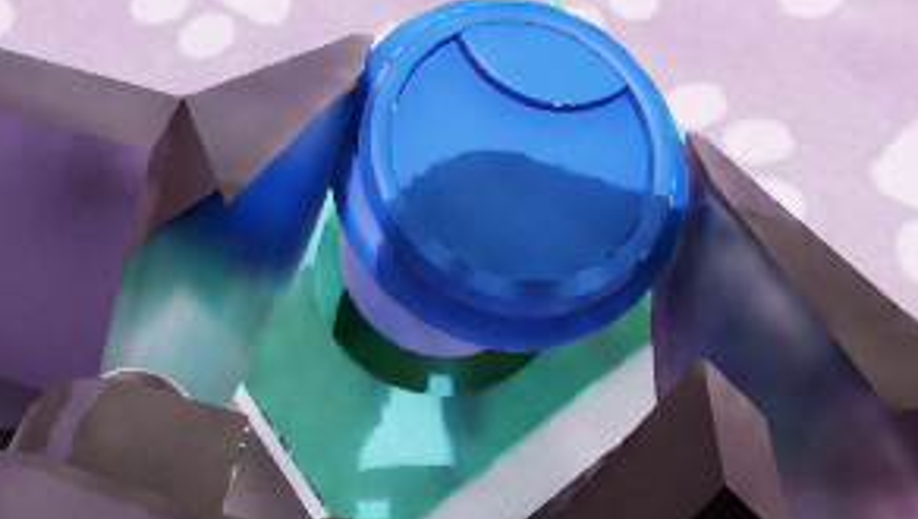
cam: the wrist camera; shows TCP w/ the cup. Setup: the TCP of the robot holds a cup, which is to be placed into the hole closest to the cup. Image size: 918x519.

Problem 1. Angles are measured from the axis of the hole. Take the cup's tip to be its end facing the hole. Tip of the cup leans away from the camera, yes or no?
Yes

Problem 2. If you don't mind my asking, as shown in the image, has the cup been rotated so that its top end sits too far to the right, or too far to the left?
Its top end sits 12.2° too far to the right.

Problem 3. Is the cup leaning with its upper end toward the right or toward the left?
Its upper end is leaning toward the right.

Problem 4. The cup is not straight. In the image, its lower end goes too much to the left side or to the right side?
left
